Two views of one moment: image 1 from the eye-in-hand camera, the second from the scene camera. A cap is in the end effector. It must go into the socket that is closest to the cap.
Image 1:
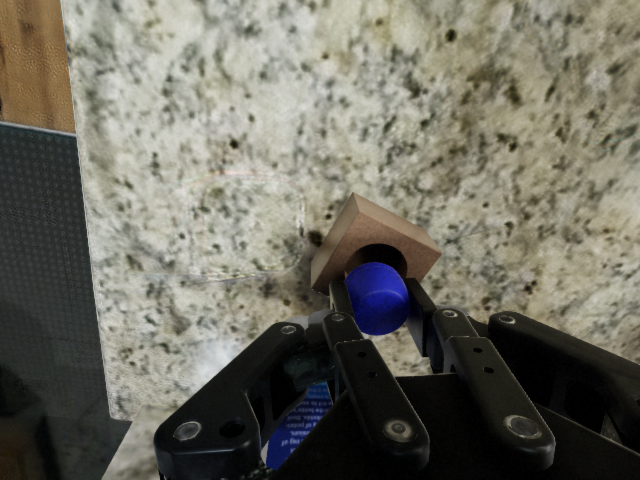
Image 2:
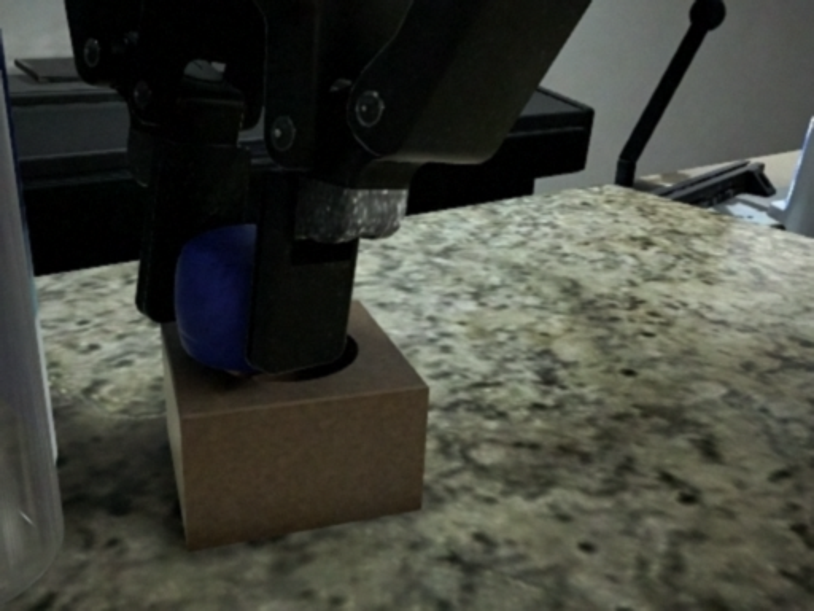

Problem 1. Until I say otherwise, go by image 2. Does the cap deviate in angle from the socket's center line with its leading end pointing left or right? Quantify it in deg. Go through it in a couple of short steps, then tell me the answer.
Leading end at x=254, y=342
20 mm back along its center line: x=251, y=254
If it were straight, that would be at x=252, y=254
The difference has a component of 0.8 px left
At about 4.94 px/mm, that's 0.8 / 4.94 = 0.2 mm
Its rear end leans asin(0.2 / 20) = 1° that way, so its leading end points right
Answer: Right, 1°

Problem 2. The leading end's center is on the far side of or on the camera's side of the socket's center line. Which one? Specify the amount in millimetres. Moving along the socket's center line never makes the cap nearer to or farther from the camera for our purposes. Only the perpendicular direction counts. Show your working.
Image 2: leading end at x=254, y=342, socket at x=285, y=348
Image 1: leading end at x=371, y=286, socket at x=376, y=271
Let g be the gap along the axis, d the offset away from image 2's camera, and s the offset to the right in image 2
s ≈ -6.7 mm
In image 2 it looks 1.4 mm out along the axis: 0.91 g + 0.42 d + 0.01 s = 1.4
In image 1 it looks 6.2 mm out along the axis: 0.52 g - 0.72 d - 0.45 s = 6.2
Solving: g = 2.7 mm, d = -2.4 mm
Answer: Camera's side, 2.4 mm
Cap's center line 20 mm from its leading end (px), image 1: x=378, y=310
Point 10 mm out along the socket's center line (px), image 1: x=379, y=282
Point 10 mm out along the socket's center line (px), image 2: x=285, y=306
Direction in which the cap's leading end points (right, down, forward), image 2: [-0.04, 0.92, 0.39]
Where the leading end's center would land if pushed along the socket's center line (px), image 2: x=254, y=354
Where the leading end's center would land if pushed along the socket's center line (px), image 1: x=370, y=283

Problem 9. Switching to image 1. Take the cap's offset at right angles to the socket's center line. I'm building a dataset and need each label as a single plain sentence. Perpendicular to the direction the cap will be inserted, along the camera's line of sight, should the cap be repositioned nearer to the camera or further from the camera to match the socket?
It should be repositioned nearer to the camera.
